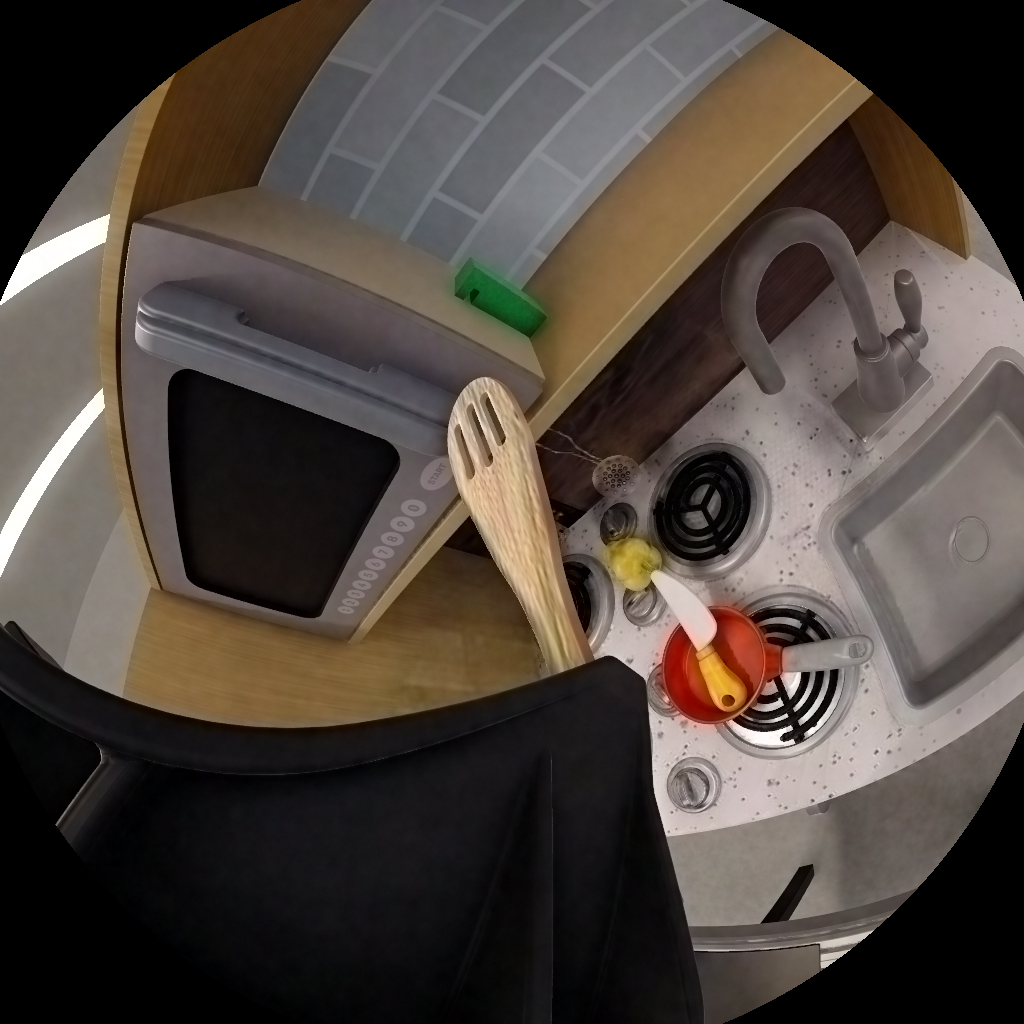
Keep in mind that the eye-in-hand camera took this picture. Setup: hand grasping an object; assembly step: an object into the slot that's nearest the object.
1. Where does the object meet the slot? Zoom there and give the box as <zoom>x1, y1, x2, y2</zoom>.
<zoom>190, 130, 710, 650</zoom>
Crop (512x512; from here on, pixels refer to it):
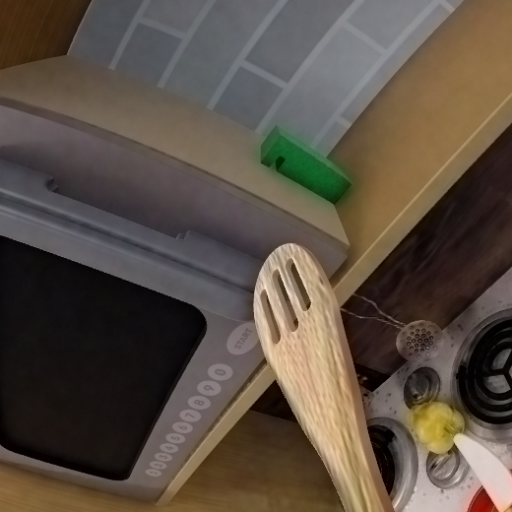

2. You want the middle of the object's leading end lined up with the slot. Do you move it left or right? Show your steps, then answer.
Leading end at (270, 257), slot at (264, 181)
Gap along the axis ≈ 78.2 mm
Pushed straight in, it lands at (261, 190)
Its miss has a component of 3.4 px left
Scale that way ≈ 1.9 px/mm
Offset = 3.4 / 1.9 = 1.8 mm
=> right

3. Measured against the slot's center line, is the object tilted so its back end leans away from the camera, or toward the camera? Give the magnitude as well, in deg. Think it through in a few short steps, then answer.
If it were straight, the object would be seen about 29° from end-on
It's seen about 37° from end-on
Its back end leans 37 - 29 = 8° away from the camera, so its leading end points toward the camera
=> away, 8°

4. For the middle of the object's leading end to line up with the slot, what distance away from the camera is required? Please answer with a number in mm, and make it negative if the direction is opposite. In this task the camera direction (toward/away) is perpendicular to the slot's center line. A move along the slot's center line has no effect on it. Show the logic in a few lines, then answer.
Leading end at (270, 257), slot at (264, 181)
Gap along the axis ≈ 78.2 mm
Pushed straight in, it lands at (261, 190)
Its miss has a component of 8.1 px away from the camera
Scale that way ≈ 1.73 px/mm
Offset = 8.1 / 1.73 = 4.7 mm
=> -4.7

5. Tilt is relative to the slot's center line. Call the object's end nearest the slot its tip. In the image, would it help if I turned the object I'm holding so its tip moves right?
Yes

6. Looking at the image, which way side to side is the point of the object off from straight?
Left
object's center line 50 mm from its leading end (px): (311, 365)
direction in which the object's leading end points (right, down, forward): [-0.30, -0.78, 0.55]
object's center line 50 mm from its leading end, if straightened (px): (284, 352)
